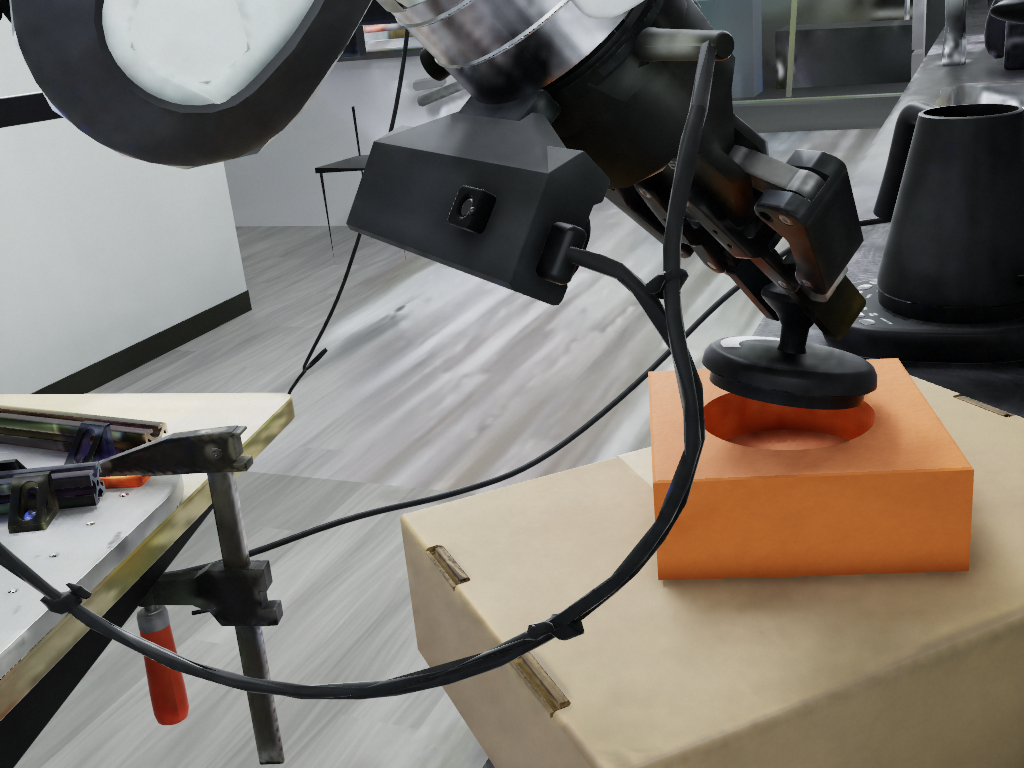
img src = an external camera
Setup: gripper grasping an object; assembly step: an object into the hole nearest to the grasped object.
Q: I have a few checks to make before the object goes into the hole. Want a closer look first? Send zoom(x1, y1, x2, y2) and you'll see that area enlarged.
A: zoom(670, 190, 990, 510)
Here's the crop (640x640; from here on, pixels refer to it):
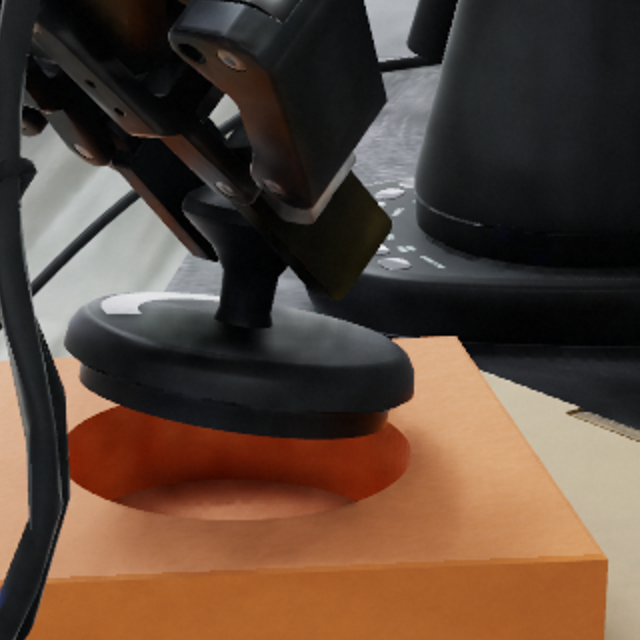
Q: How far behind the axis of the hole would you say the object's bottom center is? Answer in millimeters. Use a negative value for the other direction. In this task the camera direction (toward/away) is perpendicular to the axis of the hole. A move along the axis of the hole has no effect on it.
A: 1
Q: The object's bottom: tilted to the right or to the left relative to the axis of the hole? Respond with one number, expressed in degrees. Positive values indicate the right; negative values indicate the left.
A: -9
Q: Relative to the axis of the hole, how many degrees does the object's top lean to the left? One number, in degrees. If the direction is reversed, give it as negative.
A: -9
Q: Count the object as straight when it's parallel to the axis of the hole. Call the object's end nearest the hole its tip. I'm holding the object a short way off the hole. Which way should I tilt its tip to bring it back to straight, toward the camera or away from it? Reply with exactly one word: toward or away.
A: away
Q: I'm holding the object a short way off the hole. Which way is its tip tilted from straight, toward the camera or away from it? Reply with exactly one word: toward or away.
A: toward
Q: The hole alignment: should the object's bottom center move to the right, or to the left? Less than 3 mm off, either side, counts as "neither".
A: neither
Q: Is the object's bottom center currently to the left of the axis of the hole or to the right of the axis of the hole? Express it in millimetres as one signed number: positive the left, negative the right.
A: 0
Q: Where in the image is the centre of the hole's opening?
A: [231, 450]
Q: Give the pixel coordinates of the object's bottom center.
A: [230, 396]
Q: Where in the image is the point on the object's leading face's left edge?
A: [78, 374]
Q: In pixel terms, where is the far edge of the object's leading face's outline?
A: [226, 365]
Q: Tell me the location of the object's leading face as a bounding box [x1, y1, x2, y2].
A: [79, 359, 387, 439]
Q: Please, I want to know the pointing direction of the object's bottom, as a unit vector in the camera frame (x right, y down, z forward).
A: [-0.10, 0.97, 0.24]
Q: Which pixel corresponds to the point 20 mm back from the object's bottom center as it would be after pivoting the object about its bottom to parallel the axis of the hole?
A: [229, 311]
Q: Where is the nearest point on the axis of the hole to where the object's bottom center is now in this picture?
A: [230, 398]
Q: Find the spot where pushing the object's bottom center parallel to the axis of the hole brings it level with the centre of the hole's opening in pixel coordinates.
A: [231, 448]
